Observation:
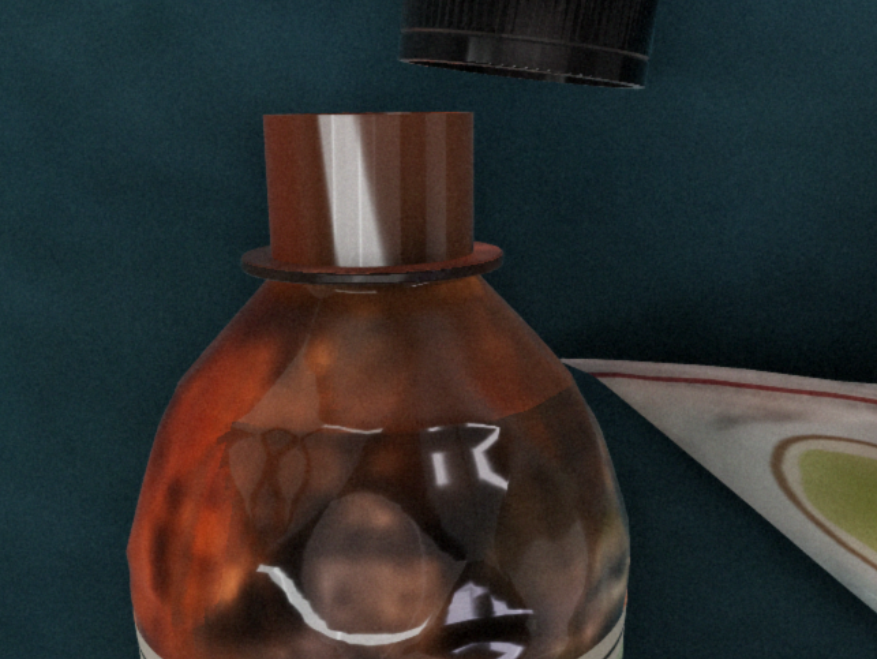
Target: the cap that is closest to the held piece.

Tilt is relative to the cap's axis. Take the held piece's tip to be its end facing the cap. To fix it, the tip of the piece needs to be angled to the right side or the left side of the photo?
It needs to be angled to the right side.
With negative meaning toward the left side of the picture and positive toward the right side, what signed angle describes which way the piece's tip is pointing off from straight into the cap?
-7°
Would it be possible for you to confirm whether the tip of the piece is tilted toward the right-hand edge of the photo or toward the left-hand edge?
It is tilted toward the left-hand edge.
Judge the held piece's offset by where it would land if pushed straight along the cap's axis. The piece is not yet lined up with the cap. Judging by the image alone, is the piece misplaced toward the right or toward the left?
Toward the left
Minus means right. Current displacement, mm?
18 mm
